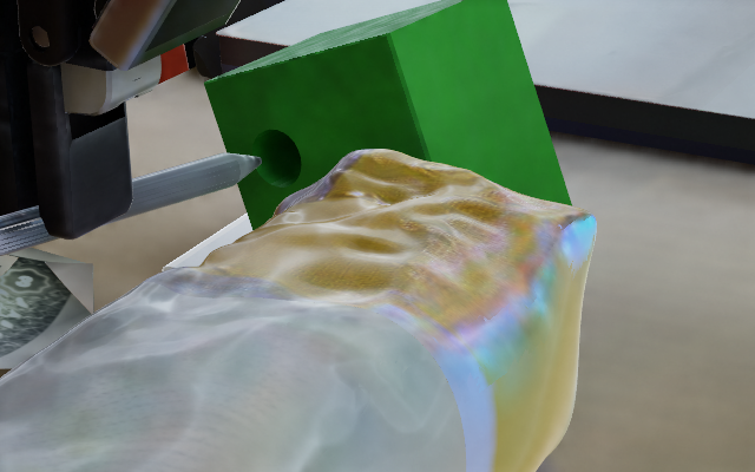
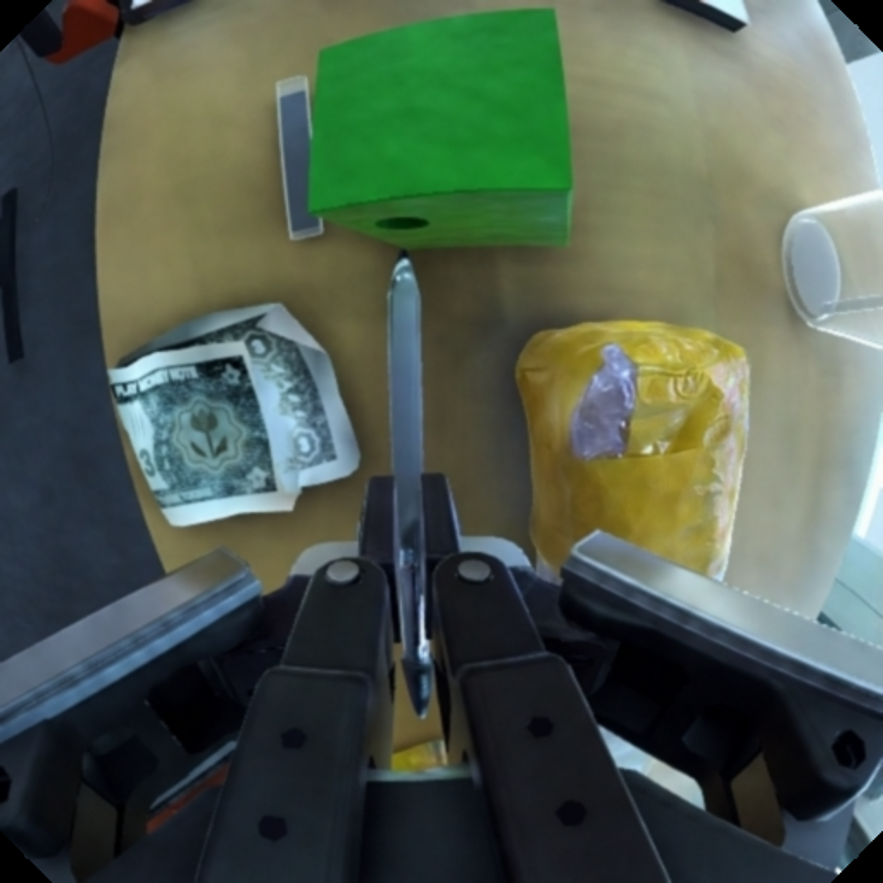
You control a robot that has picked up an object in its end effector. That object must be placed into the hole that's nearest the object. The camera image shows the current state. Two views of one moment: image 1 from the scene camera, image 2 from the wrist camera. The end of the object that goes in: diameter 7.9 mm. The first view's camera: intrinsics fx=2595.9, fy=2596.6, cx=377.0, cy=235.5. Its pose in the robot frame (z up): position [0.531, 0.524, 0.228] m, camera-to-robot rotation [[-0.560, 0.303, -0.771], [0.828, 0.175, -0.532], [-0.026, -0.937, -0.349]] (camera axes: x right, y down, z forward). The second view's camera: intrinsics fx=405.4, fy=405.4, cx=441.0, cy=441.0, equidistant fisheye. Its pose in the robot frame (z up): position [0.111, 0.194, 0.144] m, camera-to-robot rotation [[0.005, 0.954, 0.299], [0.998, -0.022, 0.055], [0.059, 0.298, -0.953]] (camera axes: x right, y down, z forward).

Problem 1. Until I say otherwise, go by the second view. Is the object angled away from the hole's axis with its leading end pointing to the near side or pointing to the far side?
far side
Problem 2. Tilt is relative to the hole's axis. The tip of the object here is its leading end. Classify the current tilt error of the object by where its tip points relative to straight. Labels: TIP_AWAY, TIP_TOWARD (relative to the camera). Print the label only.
TIP_AWAY
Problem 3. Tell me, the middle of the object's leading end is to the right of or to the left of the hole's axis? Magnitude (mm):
0 mm
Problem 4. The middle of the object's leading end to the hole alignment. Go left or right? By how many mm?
0 mm
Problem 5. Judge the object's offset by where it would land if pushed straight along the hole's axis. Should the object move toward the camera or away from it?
away
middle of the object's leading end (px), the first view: x=258, y=160
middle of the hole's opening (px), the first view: x=276, y=158
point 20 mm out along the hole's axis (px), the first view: x=222, y=183
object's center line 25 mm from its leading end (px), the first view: x=190, y=181
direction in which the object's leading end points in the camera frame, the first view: [0.55, -0.20, 0.81]
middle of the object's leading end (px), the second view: x=403, y=250
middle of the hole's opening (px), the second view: x=402, y=223
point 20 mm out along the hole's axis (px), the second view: x=402, y=300
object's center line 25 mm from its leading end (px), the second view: x=405, y=349
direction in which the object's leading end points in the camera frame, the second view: [-0.02, -0.98, -0.19]
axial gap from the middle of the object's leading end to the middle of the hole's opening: 7 mm
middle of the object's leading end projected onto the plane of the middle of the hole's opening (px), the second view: x=403, y=222
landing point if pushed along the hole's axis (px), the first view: x=277, y=151
